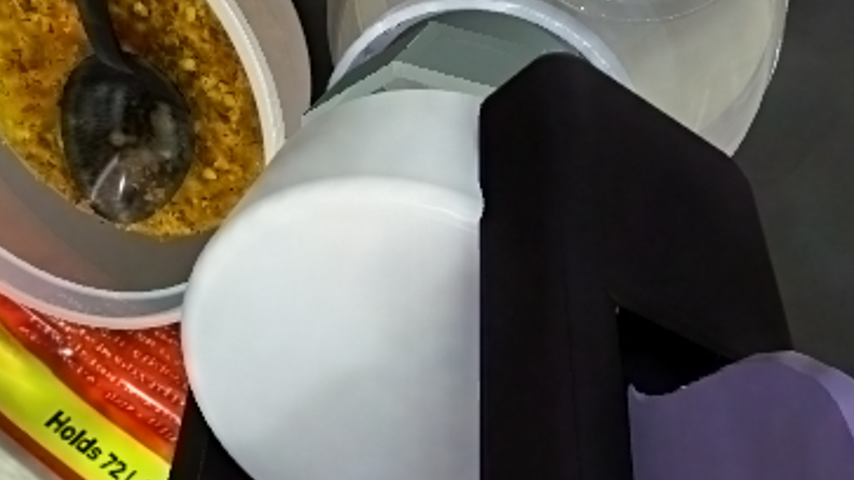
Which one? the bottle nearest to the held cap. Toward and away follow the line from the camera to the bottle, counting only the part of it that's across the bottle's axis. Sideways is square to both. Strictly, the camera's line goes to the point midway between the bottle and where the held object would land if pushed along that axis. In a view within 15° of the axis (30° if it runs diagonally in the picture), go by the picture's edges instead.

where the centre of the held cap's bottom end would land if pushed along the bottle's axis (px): [480, 218]
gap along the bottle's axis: 9.3 mm
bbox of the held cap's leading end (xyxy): [252, 88, 660, 440]

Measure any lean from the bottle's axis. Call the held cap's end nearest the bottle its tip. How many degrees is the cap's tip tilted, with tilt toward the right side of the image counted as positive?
-3°

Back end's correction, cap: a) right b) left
b
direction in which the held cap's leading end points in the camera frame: [0.23, -0.41, 0.88]
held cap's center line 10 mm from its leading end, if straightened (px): [407, 354]
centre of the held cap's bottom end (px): [448, 277]
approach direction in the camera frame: [0.27, -0.38, 0.88]
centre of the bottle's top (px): [431, 210]
